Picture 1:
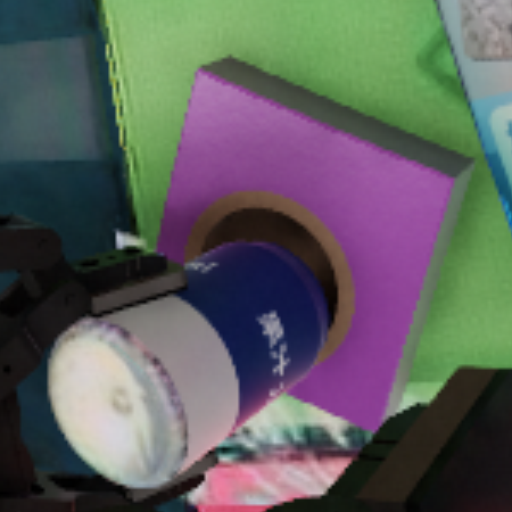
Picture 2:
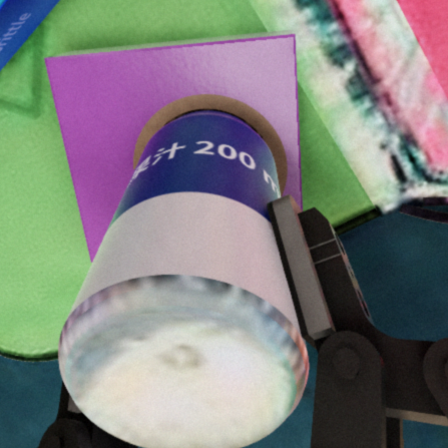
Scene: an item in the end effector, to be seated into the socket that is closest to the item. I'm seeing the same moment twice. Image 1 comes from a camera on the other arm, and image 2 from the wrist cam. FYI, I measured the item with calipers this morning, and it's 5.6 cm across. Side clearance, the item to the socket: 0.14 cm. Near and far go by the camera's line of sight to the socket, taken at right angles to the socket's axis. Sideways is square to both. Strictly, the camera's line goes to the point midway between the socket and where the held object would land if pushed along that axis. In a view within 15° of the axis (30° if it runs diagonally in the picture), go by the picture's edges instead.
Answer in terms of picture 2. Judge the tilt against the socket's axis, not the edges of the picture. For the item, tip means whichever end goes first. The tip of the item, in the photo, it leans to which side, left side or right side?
left

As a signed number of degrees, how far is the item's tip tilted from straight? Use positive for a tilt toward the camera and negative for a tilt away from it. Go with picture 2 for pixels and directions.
+5.8°

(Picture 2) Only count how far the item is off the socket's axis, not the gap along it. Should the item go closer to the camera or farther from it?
Farther

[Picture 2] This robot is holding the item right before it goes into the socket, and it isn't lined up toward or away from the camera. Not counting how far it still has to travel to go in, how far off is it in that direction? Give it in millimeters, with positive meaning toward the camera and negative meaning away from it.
+7.8 mm

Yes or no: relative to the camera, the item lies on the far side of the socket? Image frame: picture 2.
No
